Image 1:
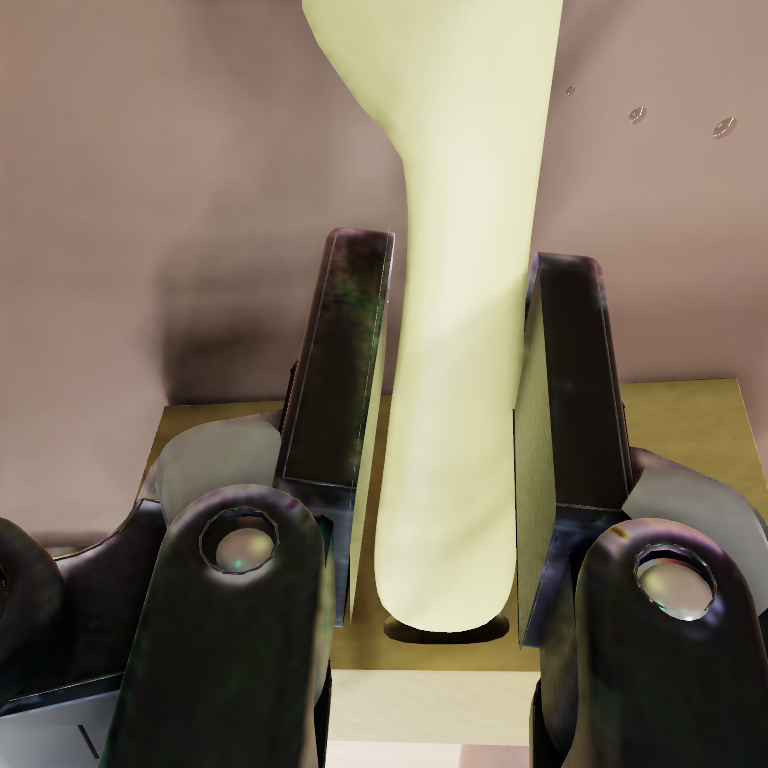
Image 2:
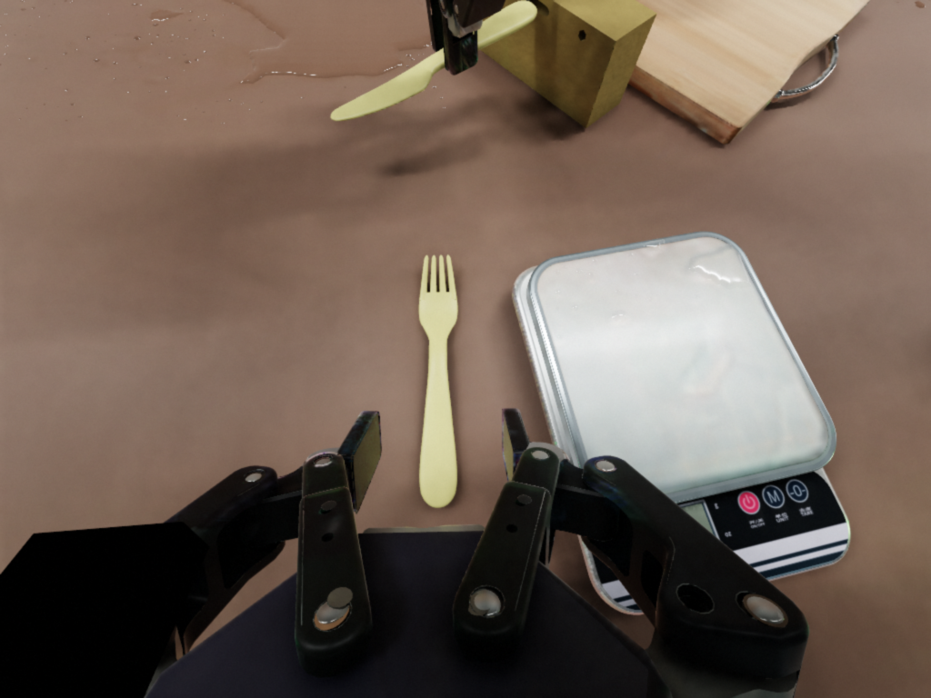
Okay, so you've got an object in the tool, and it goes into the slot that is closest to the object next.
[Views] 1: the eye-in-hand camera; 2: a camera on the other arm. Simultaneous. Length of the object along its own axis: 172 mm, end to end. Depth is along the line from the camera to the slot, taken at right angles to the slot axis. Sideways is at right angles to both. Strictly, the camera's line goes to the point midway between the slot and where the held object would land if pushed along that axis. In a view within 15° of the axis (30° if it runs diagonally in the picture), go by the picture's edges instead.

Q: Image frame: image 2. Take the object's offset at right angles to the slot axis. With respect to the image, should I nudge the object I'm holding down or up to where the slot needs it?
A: down

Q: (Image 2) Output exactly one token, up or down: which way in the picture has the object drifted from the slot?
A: up

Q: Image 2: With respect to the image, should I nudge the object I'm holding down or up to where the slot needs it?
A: down

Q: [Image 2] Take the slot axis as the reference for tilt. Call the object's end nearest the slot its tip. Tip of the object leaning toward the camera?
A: Yes

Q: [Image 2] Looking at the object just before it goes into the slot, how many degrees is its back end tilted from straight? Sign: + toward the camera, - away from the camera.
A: -11°

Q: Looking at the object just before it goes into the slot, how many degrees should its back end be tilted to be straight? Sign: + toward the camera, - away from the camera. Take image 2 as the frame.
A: +11°

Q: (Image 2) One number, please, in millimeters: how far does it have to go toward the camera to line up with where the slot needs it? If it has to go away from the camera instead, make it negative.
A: -2 mm
